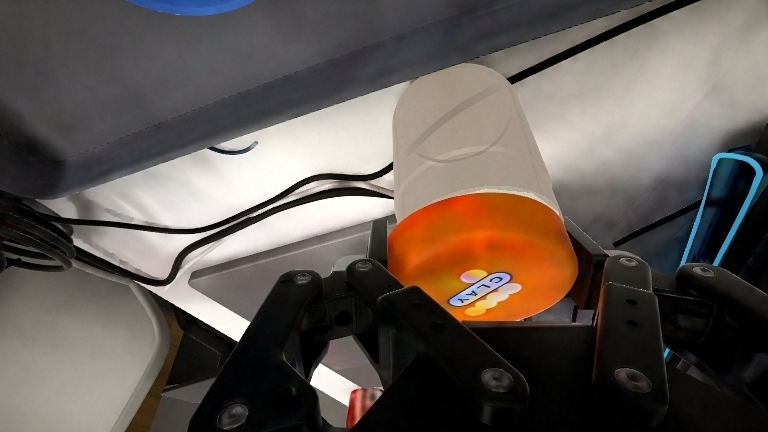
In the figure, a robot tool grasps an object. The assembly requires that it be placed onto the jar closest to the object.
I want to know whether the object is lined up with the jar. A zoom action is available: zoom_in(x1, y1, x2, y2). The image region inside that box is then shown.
zoom_in(300, 30, 620, 350)
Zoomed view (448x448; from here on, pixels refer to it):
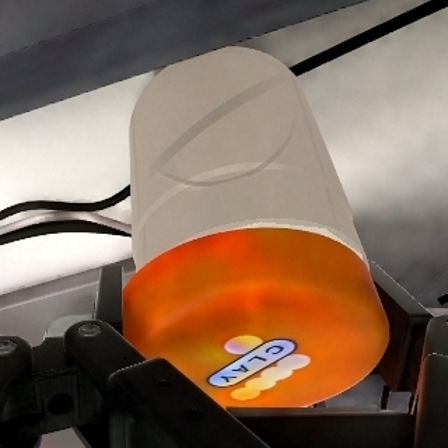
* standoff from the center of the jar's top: 3.2 mm
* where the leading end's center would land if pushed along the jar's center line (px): [238, 300]
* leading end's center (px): [240, 309]

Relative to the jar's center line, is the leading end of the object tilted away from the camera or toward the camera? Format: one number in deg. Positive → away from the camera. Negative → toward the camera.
-1
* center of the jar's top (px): [250, 298]
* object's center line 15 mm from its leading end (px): [248, 354]
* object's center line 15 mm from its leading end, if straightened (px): [248, 354]
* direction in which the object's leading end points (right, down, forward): [-0.01, -0.78, 0.63]
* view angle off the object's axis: 57°
